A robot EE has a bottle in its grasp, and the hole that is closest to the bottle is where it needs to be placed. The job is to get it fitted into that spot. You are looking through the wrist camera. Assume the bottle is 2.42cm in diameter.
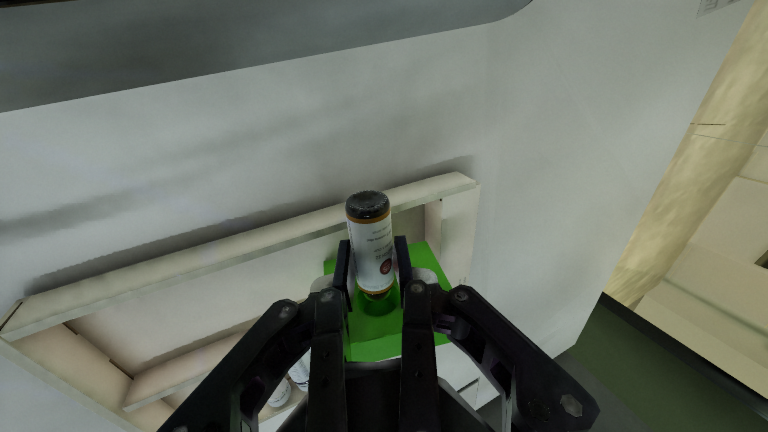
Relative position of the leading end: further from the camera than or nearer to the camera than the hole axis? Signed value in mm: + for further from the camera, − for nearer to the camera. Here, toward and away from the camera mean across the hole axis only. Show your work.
Leading end at x=377, y=290, hole at x=378, y=297
Gap along the axis ≈ 4.3 mm
Pushed straight in, it lands at x=377, y=294
Its miss has a component of 3.0 px further from the camera
Scale that way ≈ 1.19 px/mm
Offset = 3.0 / 1.19 = 2.5 mm
So: 2.5
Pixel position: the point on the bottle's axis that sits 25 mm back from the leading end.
x=373, y=263
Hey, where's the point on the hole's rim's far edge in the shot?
x=375, y=281
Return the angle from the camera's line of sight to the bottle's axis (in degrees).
41°
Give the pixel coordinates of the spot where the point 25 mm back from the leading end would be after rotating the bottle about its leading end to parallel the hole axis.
x=373, y=263
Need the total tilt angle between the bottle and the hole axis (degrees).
1°
